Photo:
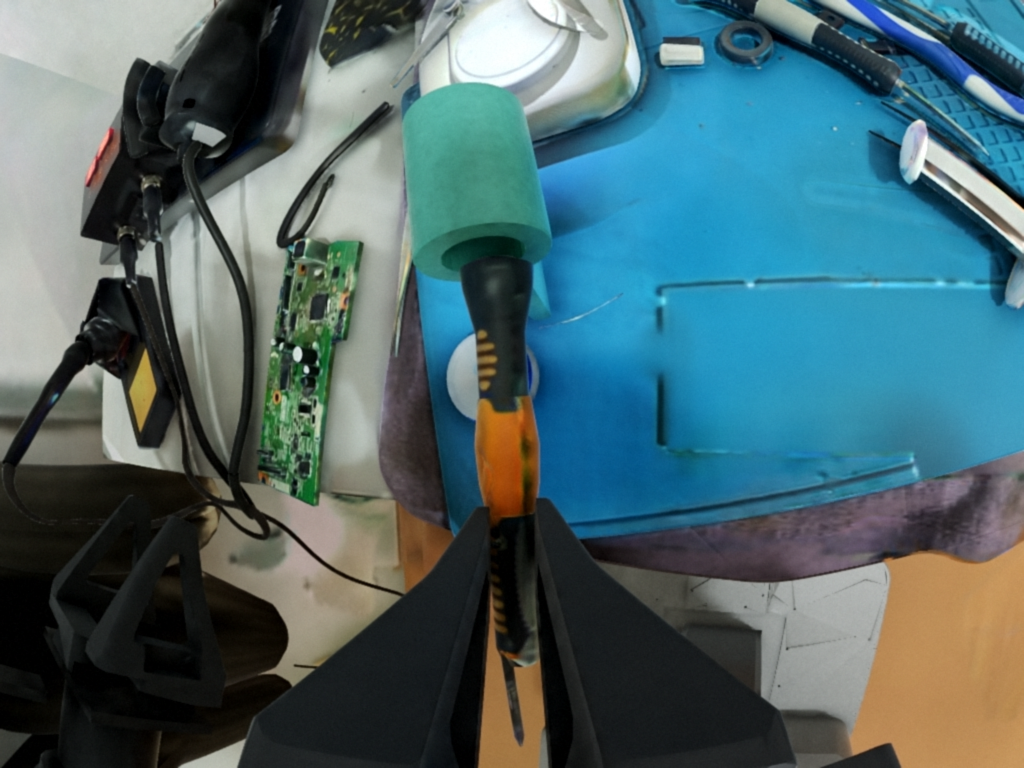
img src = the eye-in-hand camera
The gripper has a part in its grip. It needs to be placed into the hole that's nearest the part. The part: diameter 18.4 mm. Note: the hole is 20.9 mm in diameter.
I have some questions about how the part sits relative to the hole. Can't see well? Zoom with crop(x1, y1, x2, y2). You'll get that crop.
crop(220, 150, 610, 540)
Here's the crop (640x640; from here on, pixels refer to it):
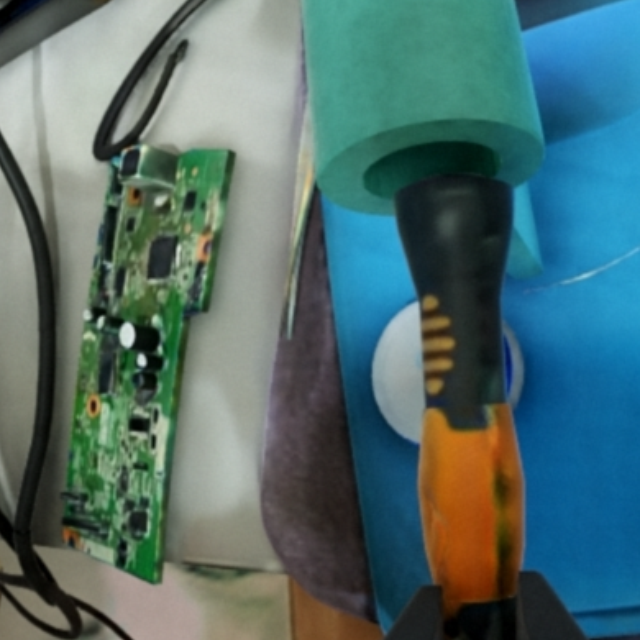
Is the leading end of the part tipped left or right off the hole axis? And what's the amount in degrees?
right, 5.3°
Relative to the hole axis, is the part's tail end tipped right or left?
left
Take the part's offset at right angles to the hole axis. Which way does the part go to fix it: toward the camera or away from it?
Toward the camera, 1.6 mm.
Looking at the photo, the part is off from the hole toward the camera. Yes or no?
No
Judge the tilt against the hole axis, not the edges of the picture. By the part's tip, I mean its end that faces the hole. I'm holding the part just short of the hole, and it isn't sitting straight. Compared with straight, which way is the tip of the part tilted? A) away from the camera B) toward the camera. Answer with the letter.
B
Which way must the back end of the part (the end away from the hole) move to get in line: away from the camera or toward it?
Toward it
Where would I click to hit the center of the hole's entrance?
[432, 173]
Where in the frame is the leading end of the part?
[453, 182]
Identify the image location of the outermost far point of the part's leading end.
[455, 196]
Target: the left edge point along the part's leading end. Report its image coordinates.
[398, 186]
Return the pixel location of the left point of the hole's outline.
[362, 184]
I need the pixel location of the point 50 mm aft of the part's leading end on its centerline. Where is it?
[473, 519]
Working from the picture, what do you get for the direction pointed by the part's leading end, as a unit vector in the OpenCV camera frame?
[-0.06, -1.00, 0.04]
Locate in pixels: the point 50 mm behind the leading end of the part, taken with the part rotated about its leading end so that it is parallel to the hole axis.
[506, 518]
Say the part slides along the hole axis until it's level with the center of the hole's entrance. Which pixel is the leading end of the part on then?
[451, 174]
